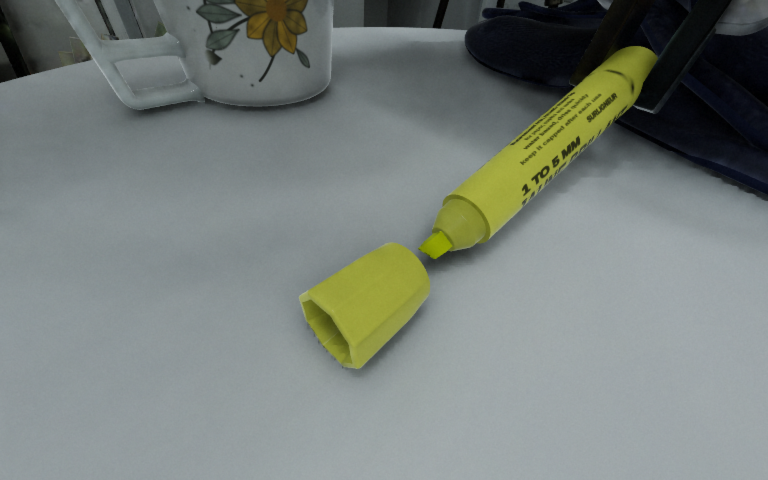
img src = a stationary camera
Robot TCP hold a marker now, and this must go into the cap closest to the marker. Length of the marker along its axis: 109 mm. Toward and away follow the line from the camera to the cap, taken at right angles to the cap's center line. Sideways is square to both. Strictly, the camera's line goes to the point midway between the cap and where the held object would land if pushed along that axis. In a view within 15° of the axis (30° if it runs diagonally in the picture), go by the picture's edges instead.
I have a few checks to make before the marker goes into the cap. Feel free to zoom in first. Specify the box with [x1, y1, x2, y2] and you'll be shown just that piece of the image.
[320, 160, 490, 330]
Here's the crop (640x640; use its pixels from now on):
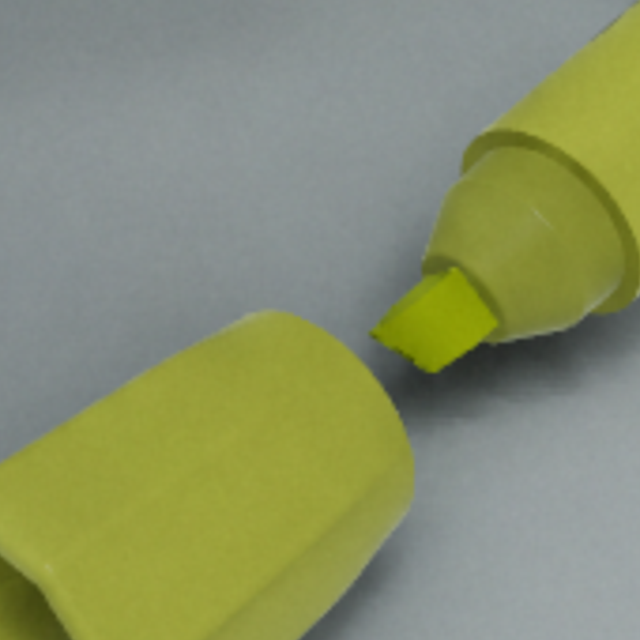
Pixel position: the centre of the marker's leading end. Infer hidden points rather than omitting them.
x=387, y=356
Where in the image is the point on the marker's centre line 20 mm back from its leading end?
x=578, y=186
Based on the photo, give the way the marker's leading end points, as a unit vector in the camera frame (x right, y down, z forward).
[-0.73, 0.60, -0.33]
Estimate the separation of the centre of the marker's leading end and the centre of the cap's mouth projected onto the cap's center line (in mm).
7 mm
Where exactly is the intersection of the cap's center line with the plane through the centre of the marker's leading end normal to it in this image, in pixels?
x=389, y=365
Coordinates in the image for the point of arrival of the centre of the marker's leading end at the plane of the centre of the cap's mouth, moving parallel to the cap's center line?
x=315, y=411
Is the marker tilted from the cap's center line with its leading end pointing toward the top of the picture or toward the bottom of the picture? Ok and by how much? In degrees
Down, 4 deg
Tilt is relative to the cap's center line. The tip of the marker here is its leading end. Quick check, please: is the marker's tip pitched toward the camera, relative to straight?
No
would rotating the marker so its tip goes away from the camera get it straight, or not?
no
